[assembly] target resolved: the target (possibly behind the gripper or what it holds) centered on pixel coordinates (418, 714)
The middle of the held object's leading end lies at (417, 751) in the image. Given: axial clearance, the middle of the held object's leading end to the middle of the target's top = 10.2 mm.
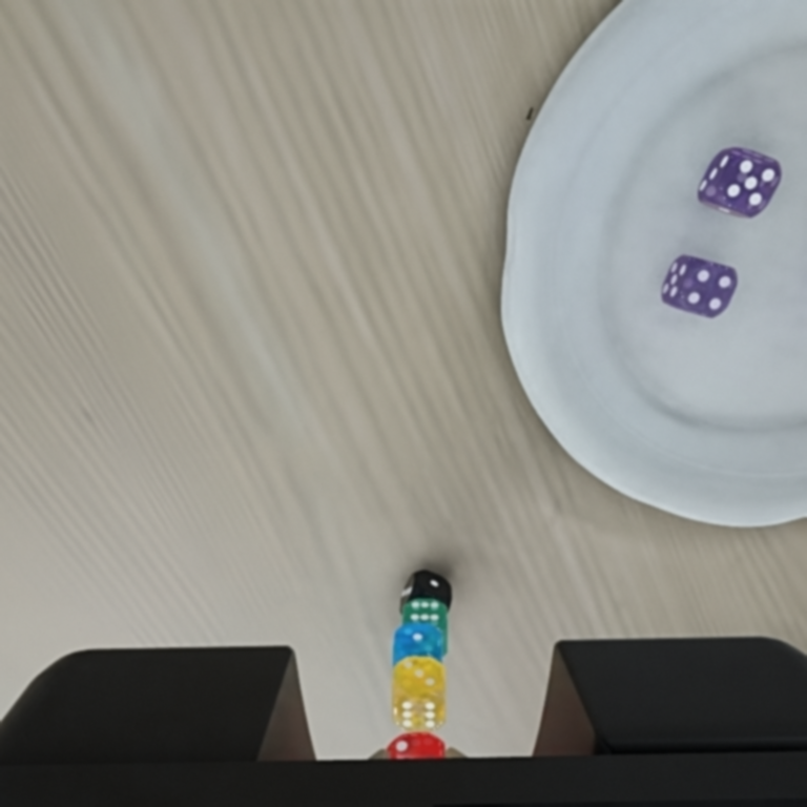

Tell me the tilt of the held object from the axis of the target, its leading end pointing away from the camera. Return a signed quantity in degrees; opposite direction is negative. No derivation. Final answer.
-2
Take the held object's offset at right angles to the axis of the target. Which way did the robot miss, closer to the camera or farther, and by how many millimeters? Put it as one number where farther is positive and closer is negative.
+1 mm
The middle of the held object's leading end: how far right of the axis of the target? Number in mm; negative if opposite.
0
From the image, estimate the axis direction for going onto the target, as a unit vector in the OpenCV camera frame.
[0.04, -0.32, 0.95]
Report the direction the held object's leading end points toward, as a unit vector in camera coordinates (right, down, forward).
[0.00, -0.36, 0.93]
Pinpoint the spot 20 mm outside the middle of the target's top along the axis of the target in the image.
(417, 786)
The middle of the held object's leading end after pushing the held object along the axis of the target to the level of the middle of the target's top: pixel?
(418, 716)
